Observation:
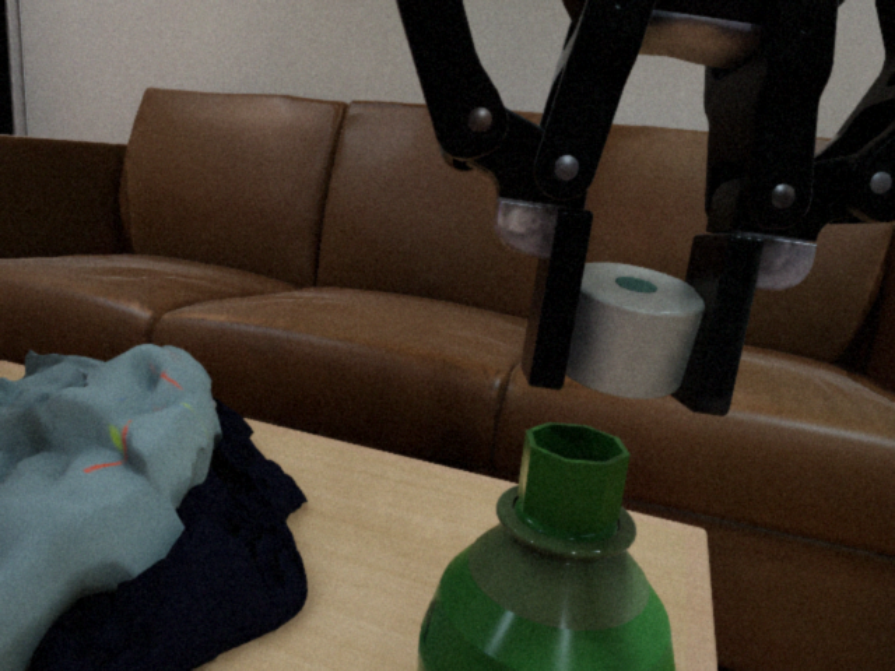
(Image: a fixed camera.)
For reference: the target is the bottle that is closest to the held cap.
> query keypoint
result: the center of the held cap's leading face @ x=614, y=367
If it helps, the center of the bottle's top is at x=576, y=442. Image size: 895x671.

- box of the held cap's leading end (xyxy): [550, 338, 679, 401]
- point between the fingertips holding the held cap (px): x=616, y=391
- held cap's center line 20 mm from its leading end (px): x=635, y=287
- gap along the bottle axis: 18.7 mm
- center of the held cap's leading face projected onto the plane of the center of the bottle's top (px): x=602, y=441
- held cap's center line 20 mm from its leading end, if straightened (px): x=628, y=282
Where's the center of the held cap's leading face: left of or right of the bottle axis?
right
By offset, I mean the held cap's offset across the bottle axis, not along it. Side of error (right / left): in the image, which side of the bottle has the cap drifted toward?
Right
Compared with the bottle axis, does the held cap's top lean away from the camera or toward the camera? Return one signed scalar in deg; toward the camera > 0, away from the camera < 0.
10
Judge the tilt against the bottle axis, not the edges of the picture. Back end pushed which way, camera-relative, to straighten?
Away from the camera.
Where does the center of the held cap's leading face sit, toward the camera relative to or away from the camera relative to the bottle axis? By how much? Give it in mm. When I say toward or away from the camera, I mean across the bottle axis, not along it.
away, 3.2 mm
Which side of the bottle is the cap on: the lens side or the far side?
the far side
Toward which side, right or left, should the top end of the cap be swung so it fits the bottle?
left
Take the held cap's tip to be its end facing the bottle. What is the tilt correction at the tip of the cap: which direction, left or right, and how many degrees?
Right, 5°
